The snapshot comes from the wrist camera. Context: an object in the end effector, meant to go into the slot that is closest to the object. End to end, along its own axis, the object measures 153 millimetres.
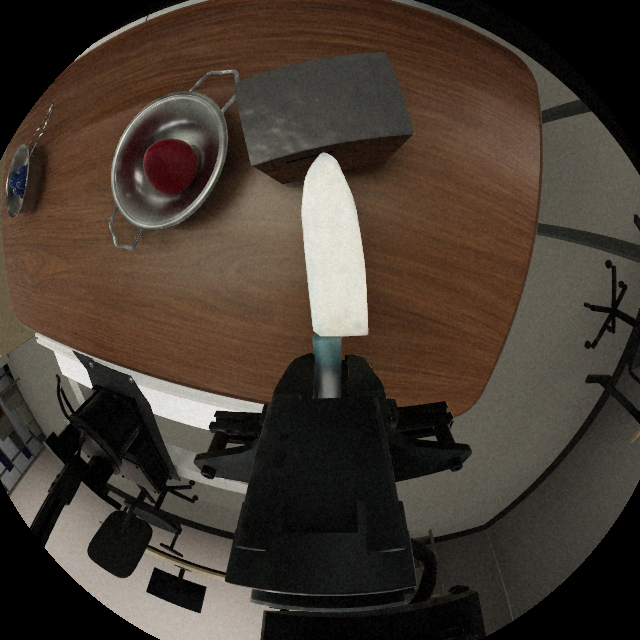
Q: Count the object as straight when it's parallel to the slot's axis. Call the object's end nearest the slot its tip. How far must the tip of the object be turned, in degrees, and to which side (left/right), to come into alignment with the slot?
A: 9 degrees, left

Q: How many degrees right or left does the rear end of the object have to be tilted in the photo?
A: 9° right.

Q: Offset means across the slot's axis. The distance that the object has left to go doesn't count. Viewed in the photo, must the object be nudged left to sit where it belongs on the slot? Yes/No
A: Yes

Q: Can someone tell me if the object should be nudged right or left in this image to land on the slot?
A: It should be nudged left.

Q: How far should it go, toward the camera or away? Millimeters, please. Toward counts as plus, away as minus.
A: -9 mm

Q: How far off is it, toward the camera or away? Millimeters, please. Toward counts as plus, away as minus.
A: +9 mm
